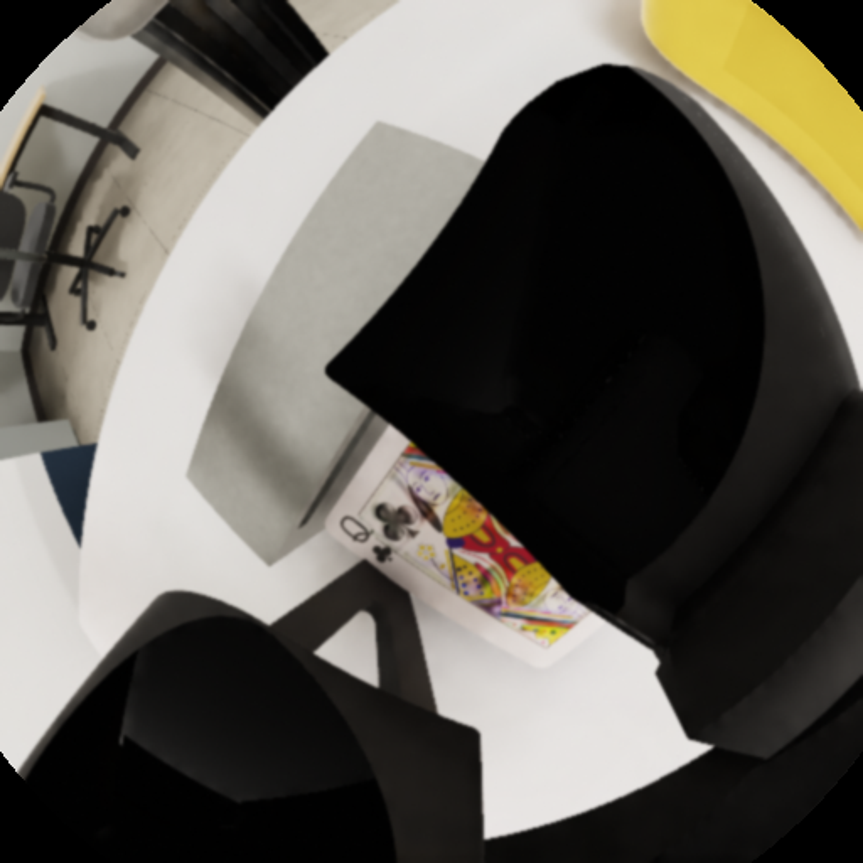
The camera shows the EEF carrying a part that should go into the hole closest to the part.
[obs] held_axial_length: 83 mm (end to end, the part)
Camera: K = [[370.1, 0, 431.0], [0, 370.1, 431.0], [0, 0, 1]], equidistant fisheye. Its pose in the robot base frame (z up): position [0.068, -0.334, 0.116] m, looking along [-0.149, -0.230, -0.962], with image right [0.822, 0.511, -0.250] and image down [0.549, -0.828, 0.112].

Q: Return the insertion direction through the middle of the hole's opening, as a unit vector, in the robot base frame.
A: [-1.00, 0.07, 0.00]
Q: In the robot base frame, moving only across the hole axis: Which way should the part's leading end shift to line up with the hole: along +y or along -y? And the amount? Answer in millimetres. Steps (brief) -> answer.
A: Move toward the bottom of the picture ≈ -0.3 mm, along [-0.06, -0.92, 0.39]
Move to the far side ≈ -5.4 mm, along [-0.03, -0.38, -0.92]
y: -0.3 × -0.92 + -5.4 × -0.38 = 2.3 mm
So: 2.3 mm +y
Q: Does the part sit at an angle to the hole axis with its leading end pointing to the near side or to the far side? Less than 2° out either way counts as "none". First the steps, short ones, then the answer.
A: If it were straight, the part would be seen about 77° from end-on
It's seen about 84° from end-on
Its tail end leans 84 - 77 = 7° to the far side, so its leading end points to the near side
So: Near side
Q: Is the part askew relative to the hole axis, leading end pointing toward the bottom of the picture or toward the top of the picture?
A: Down
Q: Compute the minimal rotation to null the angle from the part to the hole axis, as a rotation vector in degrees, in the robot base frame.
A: [0, -7, 1]
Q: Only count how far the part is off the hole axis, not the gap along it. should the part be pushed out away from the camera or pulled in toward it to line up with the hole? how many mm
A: pulled in toward the camera, 5.4 mm
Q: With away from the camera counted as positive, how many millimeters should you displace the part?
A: -5.4 mm
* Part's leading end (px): (369, 454)
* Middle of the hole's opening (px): (355, 440)
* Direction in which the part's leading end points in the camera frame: [-0.80, -0.60, 0.01]
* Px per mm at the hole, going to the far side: 1.1
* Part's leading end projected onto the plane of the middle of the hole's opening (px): (359, 445)
